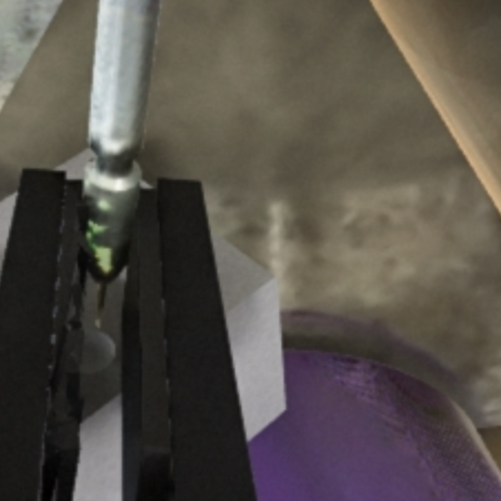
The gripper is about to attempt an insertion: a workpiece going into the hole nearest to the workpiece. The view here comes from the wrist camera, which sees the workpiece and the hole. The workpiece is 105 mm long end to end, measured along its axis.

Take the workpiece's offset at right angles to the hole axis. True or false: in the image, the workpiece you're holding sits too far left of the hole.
False

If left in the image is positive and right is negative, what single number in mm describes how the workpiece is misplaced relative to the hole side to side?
-2.1 mm

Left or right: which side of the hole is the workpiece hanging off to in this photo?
right

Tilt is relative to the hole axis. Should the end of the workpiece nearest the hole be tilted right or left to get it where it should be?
right

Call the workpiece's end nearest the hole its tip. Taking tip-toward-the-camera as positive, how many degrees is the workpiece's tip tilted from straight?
-2 degrees

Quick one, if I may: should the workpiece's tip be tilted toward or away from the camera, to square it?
Toward

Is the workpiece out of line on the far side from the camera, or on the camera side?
On the far side from the camera, 1.7 mm.

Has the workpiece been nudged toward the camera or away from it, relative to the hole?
Away from it

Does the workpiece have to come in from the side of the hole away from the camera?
Yes
